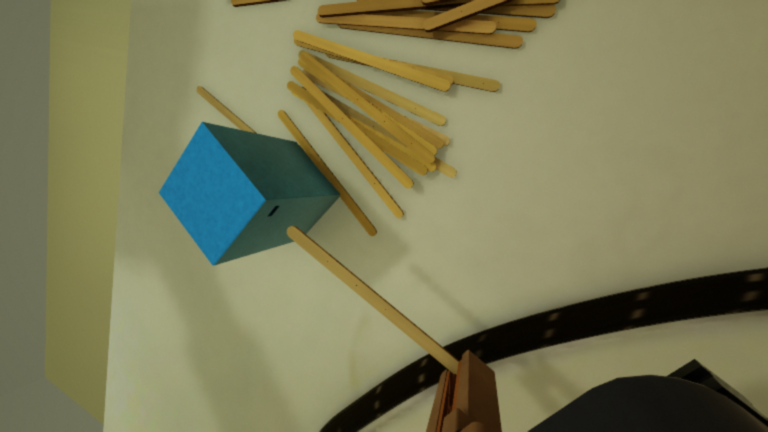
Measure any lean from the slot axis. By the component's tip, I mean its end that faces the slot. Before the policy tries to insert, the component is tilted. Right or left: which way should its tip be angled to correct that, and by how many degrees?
Right, 10.5 degrees
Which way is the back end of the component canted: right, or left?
It's canted right.
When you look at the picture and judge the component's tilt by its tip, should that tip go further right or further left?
The tip should go further right.
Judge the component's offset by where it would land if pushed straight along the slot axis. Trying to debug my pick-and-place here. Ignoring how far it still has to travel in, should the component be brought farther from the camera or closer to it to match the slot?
Farther
